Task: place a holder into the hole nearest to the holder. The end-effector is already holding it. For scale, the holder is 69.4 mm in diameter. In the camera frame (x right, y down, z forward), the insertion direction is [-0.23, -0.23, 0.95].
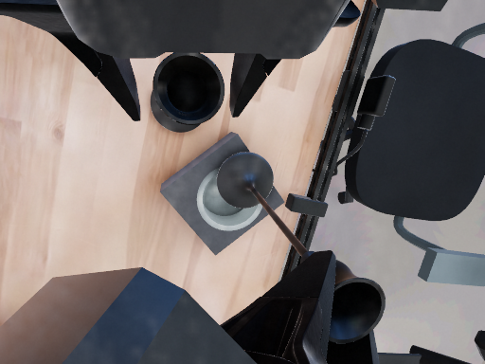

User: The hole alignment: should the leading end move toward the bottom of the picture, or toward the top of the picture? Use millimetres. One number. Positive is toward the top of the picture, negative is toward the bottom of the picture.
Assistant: -24.2

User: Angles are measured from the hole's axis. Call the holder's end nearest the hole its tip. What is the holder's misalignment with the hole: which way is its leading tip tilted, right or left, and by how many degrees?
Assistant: Right, 2.3 degrees

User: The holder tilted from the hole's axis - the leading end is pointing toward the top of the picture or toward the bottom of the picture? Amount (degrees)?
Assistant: Up, 1.4 deg

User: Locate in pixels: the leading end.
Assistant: (245, 180)

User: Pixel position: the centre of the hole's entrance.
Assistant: (231, 198)

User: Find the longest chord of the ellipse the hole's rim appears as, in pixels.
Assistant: 58 px

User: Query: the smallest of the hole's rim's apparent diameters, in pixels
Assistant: 54 px

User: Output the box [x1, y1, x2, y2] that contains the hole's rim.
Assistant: [202, 170, 259, 225]

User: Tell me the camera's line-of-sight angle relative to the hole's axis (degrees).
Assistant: 20.2 deg

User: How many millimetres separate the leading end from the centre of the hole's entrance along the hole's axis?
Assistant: Hard to tell from this far: about 3 to 39 mm. A closer look would help.
